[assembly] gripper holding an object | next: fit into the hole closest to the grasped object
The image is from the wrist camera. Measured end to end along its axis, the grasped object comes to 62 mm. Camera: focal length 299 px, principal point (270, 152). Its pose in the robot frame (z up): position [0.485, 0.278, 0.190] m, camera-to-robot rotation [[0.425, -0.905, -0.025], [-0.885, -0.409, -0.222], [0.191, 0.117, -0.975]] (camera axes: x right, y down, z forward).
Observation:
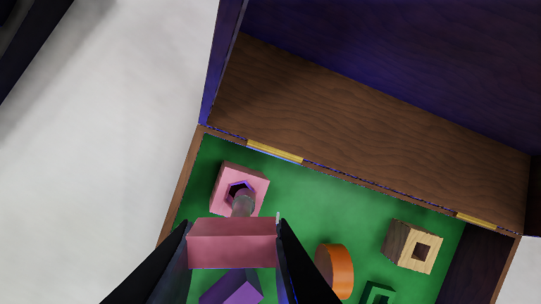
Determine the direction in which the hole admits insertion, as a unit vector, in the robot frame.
[0.00, 0.00, -1.00]

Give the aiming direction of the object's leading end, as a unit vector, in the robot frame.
[0.09, -0.15, -0.98]

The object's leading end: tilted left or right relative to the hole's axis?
right

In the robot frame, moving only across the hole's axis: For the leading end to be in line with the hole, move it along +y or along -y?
+y

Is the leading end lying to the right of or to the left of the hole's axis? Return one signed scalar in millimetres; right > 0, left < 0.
2.2

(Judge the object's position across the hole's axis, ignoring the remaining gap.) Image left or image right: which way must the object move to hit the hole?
Image left
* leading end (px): (245, 198)
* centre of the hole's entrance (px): (240, 196)
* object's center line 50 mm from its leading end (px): (235, 237)
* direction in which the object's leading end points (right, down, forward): [-0.01, -0.13, 0.99]
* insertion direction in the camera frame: [-0.19, -0.12, 0.97]
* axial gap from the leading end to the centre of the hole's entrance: 2.7 mm
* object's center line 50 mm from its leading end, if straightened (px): (259, 234)
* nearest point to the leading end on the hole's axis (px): (240, 197)
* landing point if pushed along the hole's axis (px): (244, 196)
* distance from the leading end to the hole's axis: 2.5 mm
